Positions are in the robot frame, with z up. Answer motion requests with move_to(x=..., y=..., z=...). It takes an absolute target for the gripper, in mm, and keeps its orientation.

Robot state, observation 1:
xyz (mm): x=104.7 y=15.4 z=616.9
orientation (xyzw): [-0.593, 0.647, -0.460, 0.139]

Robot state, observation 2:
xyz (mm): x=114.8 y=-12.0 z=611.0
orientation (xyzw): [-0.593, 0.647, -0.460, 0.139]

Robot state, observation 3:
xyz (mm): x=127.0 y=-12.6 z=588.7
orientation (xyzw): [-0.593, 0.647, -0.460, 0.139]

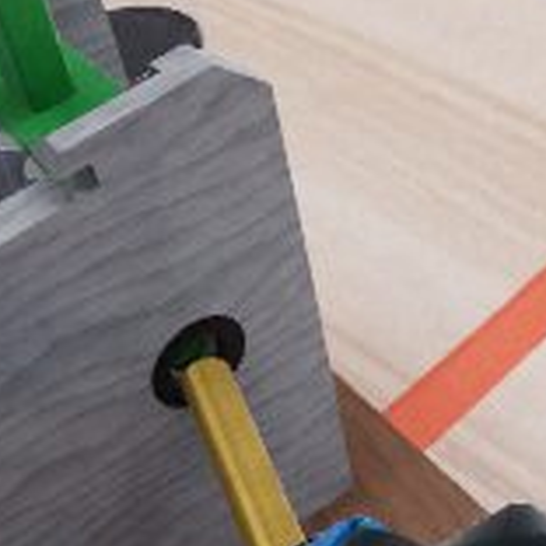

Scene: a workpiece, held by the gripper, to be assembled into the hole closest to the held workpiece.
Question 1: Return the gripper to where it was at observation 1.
move_to(x=104.7, y=15.4, z=616.9)
